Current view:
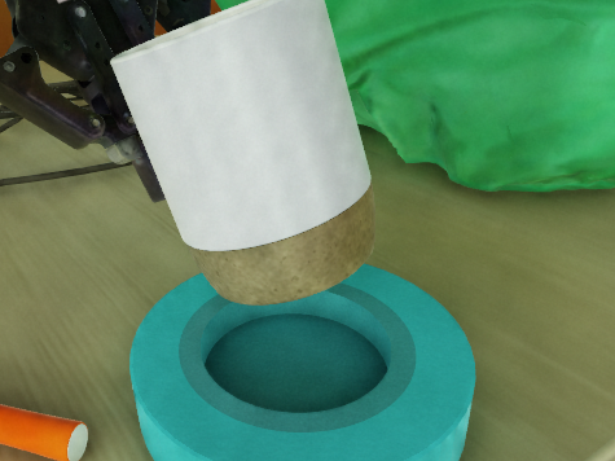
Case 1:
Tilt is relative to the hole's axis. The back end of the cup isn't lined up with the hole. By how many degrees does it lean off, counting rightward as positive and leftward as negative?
-16°
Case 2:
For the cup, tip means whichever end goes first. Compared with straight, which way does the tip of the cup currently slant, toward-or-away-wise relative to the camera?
Toward the camera
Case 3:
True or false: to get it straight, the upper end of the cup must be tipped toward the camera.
True
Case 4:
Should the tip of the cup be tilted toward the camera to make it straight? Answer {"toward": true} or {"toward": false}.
{"toward": false}
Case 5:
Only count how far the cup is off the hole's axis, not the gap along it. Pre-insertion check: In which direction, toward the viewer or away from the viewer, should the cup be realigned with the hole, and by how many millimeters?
Toward the viewer, 23 mm
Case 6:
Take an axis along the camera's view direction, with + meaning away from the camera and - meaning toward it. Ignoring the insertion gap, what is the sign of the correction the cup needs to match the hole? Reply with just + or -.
-
